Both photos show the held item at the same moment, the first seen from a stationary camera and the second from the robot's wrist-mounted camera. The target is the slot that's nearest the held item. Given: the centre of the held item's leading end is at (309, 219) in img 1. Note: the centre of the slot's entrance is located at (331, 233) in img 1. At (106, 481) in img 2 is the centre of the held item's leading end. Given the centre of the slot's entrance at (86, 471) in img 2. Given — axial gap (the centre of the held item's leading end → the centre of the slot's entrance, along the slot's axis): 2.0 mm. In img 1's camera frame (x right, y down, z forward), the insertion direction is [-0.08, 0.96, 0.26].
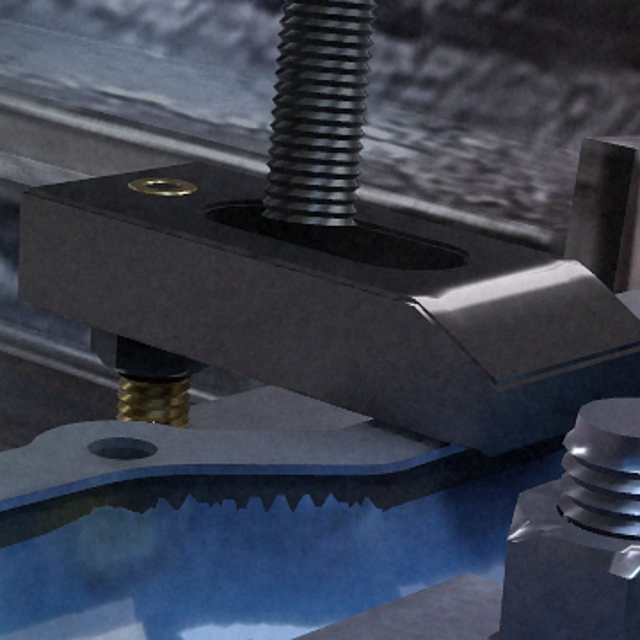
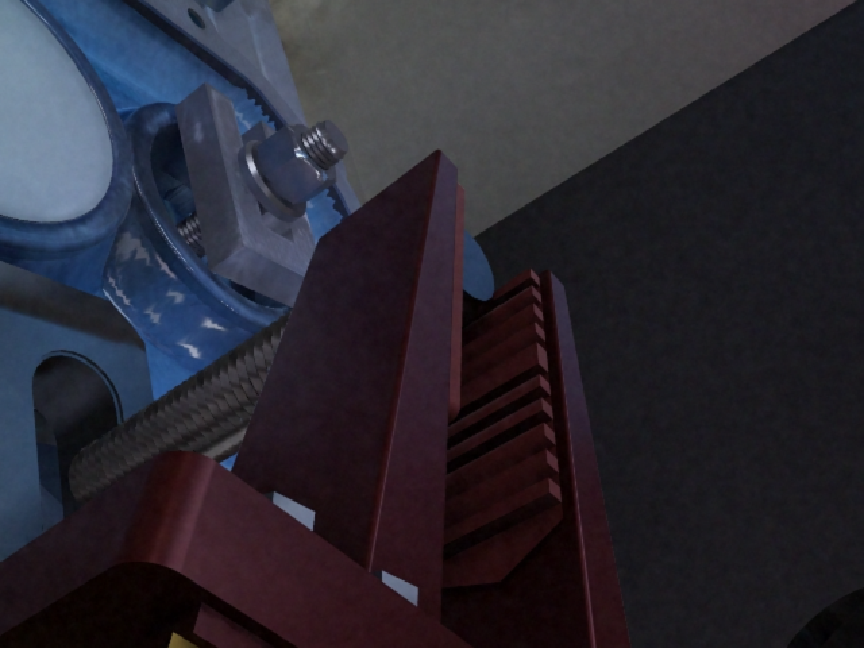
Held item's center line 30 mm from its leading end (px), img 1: (326, 26)
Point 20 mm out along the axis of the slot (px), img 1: (339, 107)
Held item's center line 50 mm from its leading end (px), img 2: (291, 367)
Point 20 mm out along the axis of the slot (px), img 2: (163, 424)
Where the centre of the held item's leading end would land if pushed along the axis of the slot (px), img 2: (98, 486)
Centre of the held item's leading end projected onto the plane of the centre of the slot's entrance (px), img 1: (308, 232)

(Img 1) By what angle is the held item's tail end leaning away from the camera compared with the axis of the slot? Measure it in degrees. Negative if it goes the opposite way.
9

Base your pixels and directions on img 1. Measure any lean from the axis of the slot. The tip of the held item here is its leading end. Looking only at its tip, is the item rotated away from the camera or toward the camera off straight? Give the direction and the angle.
Toward the camera, 9°

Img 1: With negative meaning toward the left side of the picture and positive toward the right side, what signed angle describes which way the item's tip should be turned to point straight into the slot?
+2°

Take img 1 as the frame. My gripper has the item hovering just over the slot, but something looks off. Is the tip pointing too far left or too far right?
Too far left.
